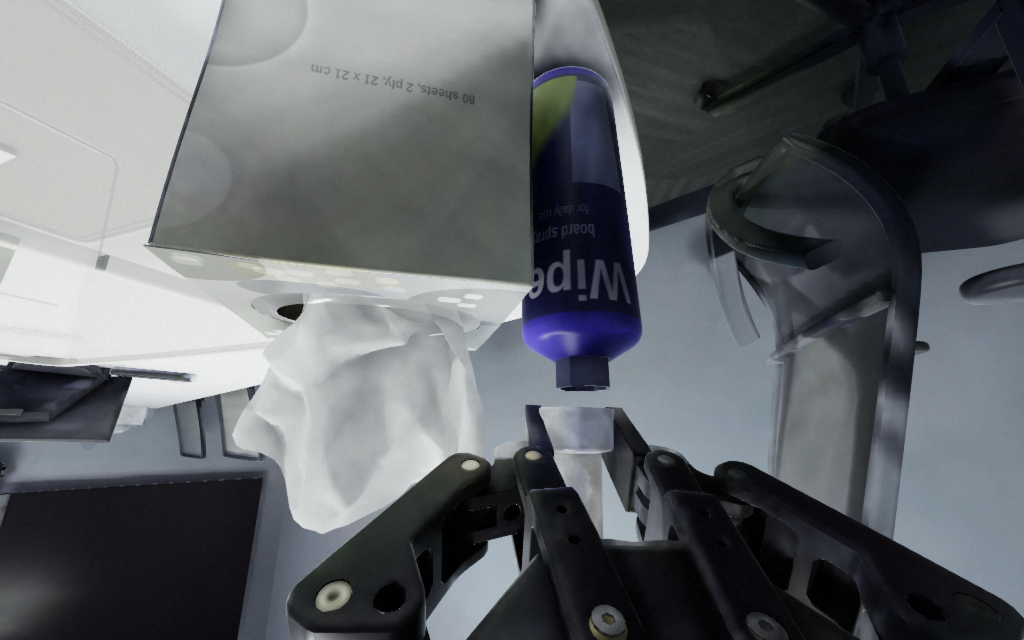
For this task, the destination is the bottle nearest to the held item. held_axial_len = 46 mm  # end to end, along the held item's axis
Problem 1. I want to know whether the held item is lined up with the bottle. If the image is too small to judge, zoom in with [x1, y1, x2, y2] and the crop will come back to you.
[510, 360, 680, 530]
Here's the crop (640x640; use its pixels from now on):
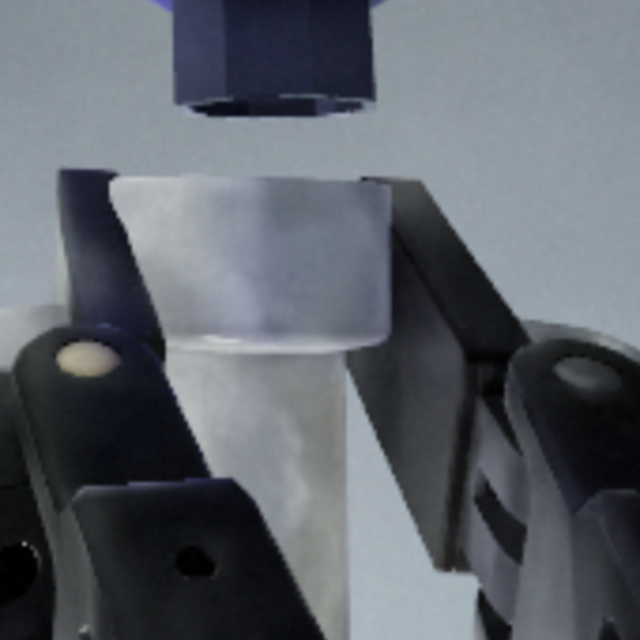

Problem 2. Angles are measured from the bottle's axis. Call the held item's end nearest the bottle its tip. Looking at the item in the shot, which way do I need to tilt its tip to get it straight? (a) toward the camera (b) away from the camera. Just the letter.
b

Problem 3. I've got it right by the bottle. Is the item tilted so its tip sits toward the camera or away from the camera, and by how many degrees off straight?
Tip toward the camera, 2°

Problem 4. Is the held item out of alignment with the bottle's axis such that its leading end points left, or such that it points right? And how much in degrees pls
right, 1 degree

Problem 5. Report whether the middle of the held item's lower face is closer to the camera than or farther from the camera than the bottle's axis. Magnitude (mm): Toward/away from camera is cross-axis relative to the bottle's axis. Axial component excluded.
Unclear from this view: probably between 18 mm closer and 3 mm closer. A closer look or another angle would help.

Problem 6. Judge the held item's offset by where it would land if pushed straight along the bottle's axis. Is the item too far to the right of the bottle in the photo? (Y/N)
N

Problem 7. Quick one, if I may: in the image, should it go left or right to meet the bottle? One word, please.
right
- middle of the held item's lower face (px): [247, 182]
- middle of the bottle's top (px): [276, 108]
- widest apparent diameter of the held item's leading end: 281 px
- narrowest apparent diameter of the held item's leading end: 11 px
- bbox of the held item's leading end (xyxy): [109, 176, 390, 188]
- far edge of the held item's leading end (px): [249, 187]
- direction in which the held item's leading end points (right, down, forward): [0.02, -0.97, 0.24]
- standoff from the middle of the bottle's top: 9 mm
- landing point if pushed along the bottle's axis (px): [244, 97]
